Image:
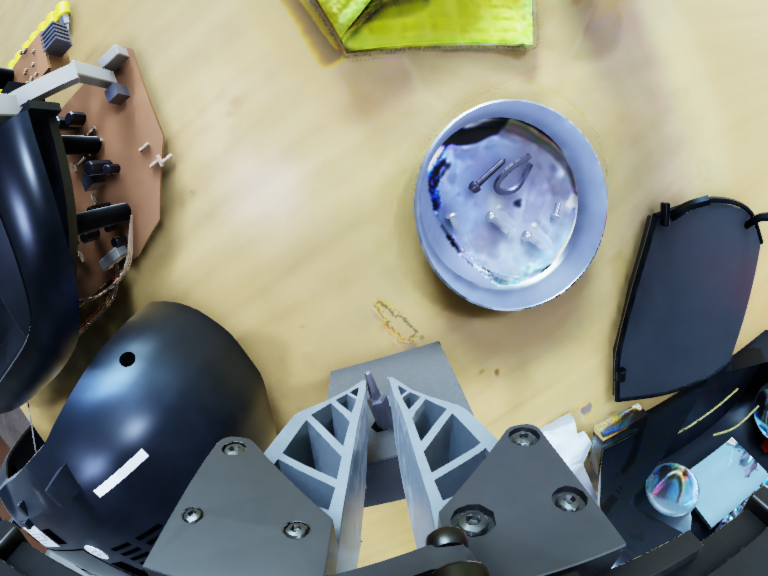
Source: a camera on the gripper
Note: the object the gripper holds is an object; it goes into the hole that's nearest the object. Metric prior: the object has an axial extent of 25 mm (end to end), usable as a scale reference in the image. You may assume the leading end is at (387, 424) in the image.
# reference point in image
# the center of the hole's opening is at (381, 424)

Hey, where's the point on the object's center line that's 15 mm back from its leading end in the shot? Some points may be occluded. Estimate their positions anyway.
(374, 394)
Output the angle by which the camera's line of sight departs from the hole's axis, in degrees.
50
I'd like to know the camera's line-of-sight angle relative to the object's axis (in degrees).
49
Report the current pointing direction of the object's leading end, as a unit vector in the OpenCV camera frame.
[0.30, 0.89, 0.33]
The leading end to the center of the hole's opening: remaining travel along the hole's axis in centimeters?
0.07 cm
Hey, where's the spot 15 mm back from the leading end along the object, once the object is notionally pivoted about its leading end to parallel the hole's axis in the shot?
(376, 393)
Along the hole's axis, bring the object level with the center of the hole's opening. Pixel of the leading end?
(388, 425)
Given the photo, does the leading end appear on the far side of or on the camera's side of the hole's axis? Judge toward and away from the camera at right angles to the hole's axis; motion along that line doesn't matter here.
Camera's side
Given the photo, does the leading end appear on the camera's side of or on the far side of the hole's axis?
Camera's side
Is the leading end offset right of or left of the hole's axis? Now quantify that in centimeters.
0.21 cm right
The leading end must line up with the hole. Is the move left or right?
Left
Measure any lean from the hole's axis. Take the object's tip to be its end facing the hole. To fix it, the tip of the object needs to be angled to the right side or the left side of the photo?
It needs to be angled to the left side.
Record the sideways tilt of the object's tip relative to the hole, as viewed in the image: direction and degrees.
Right, 2°
